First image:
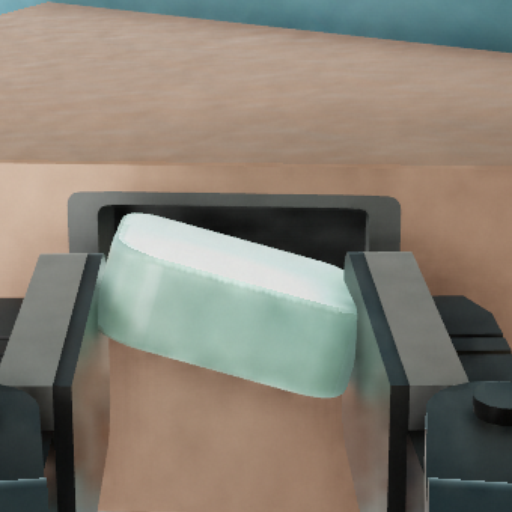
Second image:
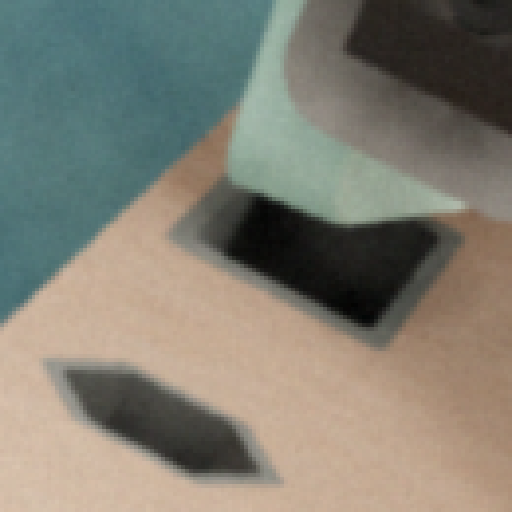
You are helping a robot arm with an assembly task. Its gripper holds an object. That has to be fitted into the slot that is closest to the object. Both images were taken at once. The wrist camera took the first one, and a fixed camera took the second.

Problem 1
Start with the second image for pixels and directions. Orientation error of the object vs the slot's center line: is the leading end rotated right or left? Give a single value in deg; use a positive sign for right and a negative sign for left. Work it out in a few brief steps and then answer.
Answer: Leading end at [351, 194]
10 mm back along its center line: [392, 61]
If it were straight, that would be at [412, 72]
The difference has a component of 22.5 px left
At about 14.09 px/mm, that's 22.5 / 14.09 = 1.6 mm
Its tail end leans asin(1.6 / 10) = 9° that way, so its leading end points right
Final answer: 9
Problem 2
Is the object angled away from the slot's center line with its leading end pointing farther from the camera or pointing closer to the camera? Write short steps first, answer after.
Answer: If it were straight, the object would be seen about 75° from end-on
It's seen about 80° from end-on
Its tail end leans 80 - 75 = 5° farther from the camera, so its leading end points closer to the camera
Final answer: closer
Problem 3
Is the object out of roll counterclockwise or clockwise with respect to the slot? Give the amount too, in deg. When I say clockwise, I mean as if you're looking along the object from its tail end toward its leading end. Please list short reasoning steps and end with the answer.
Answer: Across its leading end, its midline runs from [292, 171] to [410, 217]
Matched to the slot, that would run from [287, 173] to [415, 215]
So it's rolled about 16° clockwise
Final answer: clockwise, 16°
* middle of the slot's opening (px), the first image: [232, 263]
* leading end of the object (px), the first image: [229, 280]
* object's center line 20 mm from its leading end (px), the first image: [230, 319]
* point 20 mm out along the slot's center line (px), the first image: [221, 331]
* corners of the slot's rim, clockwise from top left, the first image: [97, 204], [370, 208], [367, 323], [100, 317]
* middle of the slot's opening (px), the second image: [321, 237]
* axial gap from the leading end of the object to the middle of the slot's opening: 3.8 mm
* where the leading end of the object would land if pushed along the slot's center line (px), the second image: [328, 240]
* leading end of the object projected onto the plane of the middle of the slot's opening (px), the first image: [231, 268]
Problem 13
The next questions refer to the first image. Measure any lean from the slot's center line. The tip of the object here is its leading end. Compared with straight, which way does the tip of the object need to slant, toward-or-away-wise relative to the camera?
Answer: Toward the camera
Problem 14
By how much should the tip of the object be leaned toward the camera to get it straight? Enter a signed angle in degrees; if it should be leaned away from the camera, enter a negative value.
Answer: 10°
